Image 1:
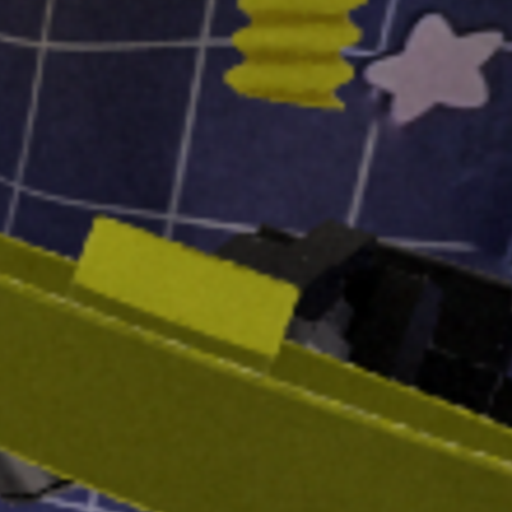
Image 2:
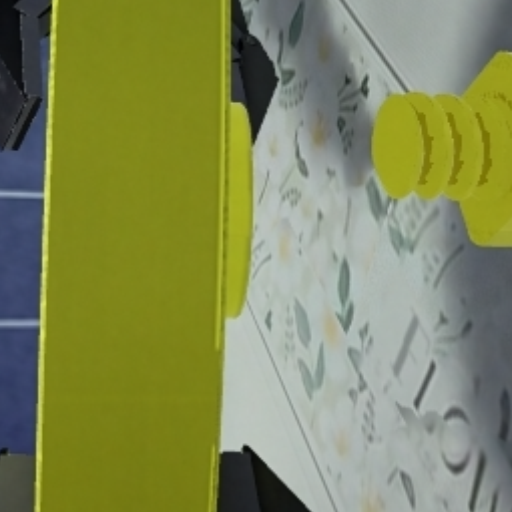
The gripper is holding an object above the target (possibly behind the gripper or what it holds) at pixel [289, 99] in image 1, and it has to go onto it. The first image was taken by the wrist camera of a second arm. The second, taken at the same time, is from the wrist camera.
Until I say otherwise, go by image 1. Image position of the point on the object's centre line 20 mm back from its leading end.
(161, 346)

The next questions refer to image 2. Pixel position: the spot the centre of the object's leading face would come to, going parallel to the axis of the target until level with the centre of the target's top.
(387, 213)

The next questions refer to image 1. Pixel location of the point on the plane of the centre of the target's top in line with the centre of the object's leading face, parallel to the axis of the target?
(225, 88)

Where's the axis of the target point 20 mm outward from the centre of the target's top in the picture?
(269, 205)

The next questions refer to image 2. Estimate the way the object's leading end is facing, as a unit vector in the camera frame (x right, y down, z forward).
[0.99, 0.03, 0.12]

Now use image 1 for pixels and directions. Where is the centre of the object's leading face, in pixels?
(197, 251)

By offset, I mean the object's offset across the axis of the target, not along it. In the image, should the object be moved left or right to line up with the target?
Right

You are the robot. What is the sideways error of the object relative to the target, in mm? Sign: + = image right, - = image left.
-11.8 mm

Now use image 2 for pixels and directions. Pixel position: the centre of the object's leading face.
(239, 209)

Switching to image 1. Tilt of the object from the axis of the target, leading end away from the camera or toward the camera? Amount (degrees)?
Away, 11°

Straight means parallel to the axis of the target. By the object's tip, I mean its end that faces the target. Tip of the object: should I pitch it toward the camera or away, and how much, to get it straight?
Toward, 11°

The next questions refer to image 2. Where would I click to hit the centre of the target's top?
(394, 145)

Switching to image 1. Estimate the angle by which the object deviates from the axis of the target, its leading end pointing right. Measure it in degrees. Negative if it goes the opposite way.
10

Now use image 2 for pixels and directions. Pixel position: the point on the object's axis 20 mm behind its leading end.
(135, 207)

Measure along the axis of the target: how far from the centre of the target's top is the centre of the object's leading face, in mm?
32.2 mm

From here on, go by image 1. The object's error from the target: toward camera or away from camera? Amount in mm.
Away from camera, 7.5 mm.
